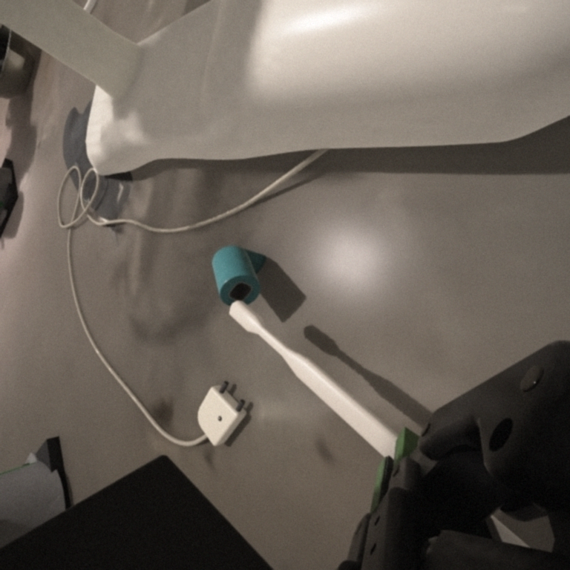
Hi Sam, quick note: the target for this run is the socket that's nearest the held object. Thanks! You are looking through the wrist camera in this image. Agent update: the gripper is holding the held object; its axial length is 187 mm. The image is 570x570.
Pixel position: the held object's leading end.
(233, 305)

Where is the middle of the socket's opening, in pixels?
(240, 291)

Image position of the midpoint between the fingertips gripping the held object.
(415, 465)

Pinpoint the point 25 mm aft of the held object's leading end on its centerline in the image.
(255, 324)

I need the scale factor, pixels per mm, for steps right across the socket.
1.4

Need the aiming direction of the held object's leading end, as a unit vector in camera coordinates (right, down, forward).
[-0.66, -0.46, 0.59]

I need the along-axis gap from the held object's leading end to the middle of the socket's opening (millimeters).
15 mm

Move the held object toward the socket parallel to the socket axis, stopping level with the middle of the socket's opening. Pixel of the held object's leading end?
(229, 291)

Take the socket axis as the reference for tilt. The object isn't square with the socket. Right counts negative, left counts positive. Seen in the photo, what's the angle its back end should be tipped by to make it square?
24°

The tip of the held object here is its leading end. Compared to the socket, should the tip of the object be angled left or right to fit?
Right.

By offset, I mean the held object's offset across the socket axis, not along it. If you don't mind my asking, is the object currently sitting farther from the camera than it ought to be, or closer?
closer

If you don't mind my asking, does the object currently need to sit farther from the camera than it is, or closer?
farther
